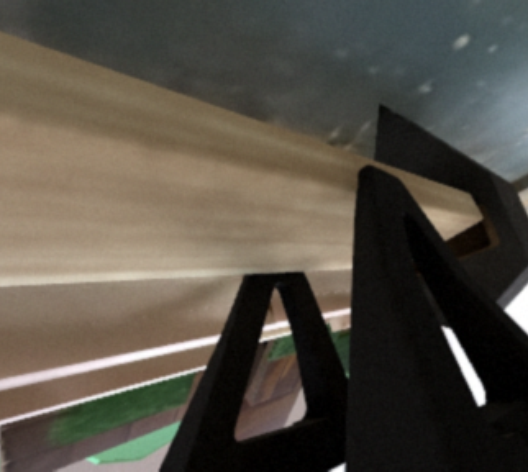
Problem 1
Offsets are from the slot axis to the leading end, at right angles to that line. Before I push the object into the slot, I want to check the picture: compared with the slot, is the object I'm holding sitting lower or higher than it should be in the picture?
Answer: higher
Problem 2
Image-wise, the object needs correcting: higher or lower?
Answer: Lower
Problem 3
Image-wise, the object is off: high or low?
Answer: High
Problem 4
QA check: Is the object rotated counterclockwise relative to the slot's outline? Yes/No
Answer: Yes
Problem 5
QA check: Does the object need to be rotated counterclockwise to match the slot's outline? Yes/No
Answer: No
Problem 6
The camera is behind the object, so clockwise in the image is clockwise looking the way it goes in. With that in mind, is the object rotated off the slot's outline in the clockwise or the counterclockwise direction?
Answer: It's rotated off in the counterclockwise direction.
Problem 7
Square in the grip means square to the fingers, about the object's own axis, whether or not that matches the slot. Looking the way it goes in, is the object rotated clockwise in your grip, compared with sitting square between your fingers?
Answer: No
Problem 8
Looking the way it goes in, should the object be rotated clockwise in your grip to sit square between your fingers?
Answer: Yes
